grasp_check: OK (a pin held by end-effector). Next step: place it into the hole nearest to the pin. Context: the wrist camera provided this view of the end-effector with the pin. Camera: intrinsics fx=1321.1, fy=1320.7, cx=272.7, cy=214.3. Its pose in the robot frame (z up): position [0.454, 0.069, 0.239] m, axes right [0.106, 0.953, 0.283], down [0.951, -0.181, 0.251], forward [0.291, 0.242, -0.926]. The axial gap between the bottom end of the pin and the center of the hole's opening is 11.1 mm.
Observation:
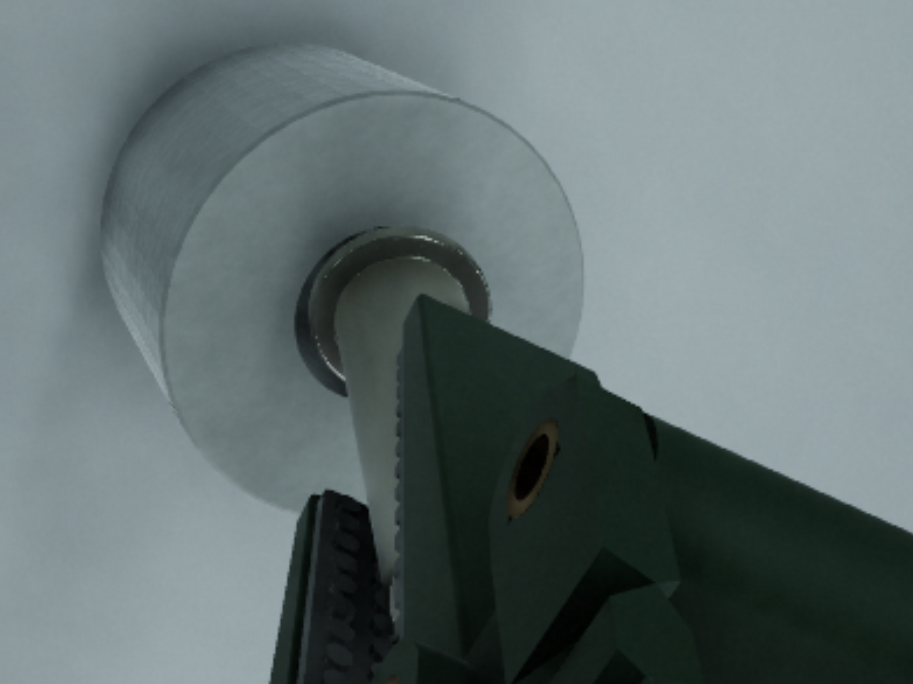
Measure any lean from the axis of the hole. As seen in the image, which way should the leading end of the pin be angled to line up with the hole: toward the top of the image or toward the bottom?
bottom
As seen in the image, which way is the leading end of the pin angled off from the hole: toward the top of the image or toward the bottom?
top
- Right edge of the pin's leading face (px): (487, 308)
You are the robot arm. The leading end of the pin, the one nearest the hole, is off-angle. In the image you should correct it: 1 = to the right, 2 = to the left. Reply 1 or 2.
2
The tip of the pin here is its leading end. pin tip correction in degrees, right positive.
-14
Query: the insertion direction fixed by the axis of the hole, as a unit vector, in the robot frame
[0.00, 0.00, -1.00]
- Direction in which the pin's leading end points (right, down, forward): [-0.04, -0.39, 0.92]
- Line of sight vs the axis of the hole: 29°
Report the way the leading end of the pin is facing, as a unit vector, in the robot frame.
[-0.11, 0.25, -0.96]
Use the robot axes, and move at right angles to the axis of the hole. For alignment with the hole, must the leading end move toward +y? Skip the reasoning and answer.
Yes
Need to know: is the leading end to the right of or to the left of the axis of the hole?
Left
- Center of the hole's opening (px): (382, 315)
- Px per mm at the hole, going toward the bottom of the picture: 6.0
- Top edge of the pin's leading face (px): (402, 224)
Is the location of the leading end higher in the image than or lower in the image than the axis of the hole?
Higher
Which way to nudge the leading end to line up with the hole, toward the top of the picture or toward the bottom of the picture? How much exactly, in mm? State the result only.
Down, 5.2 mm
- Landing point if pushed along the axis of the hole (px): (371, 284)
